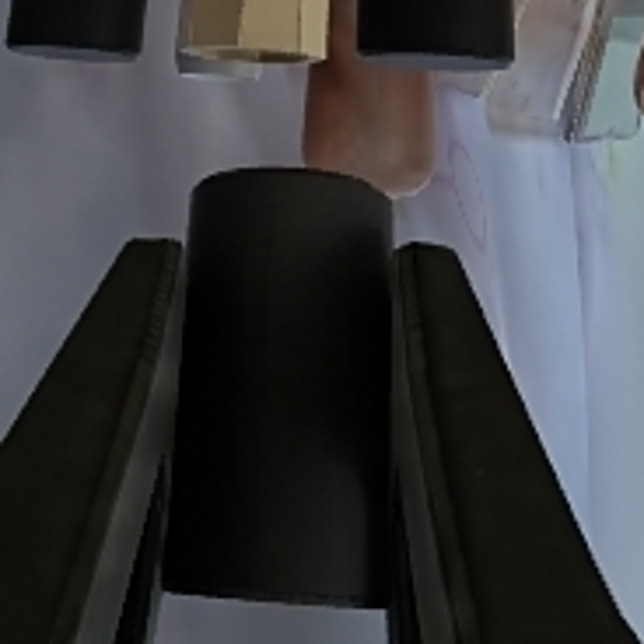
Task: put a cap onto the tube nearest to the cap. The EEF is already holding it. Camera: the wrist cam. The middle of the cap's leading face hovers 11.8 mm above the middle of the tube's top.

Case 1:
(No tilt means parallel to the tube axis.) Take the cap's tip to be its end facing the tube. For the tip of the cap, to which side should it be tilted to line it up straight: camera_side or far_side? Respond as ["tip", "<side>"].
["tip", "camera_side"]
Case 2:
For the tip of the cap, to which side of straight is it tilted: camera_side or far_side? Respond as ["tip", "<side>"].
["tip", "far_side"]
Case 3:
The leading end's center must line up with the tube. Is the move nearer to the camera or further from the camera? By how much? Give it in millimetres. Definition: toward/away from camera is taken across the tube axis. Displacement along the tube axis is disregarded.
Hard to tell from this view: somewhere between 10.0 mm nearer and 4.0 mm further. I'd look again from closer, or from another side.
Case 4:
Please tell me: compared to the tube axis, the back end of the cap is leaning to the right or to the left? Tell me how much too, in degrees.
0 degrees
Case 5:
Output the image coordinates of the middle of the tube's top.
x=252, y=55
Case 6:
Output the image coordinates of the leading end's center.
x=291, y=193
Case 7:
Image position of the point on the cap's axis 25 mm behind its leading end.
x=278, y=534
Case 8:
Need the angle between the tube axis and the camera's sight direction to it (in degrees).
84 degrees
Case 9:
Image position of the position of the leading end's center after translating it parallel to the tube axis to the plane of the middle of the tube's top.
x=297, y=58
